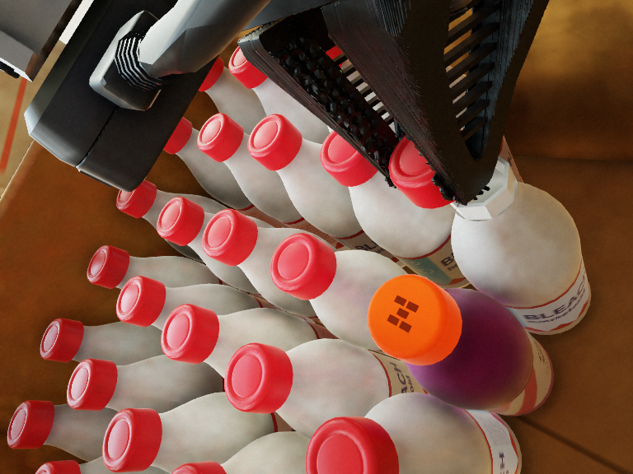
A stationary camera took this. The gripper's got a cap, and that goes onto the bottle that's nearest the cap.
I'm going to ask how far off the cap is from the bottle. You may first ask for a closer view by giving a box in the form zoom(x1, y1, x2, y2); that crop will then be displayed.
zoom(350, 40, 560, 250)
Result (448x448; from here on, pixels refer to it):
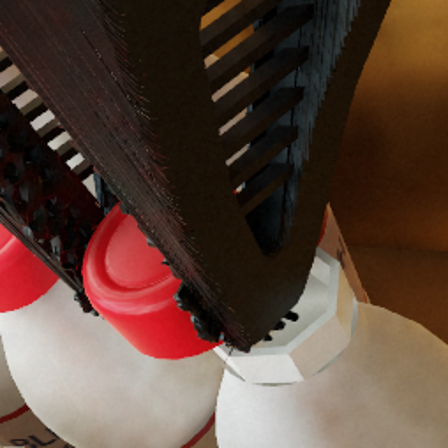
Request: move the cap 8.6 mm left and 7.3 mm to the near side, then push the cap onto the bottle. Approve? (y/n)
No. That move goes the wrong way. Tilt the cap's tail end 5.0° right and 8.4° to the near side, pivoting on its lower end. Shift the cap 8.6 mm right and 7.3 mm to the near side. Then push it straight on.
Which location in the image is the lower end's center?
(193, 285)
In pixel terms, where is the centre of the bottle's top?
(264, 295)
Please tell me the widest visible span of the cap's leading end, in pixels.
179 px
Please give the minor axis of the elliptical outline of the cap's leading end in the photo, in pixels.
120 px
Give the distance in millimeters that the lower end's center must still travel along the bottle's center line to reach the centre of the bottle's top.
3.1 mm
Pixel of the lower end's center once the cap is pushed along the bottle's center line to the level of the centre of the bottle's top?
(199, 293)
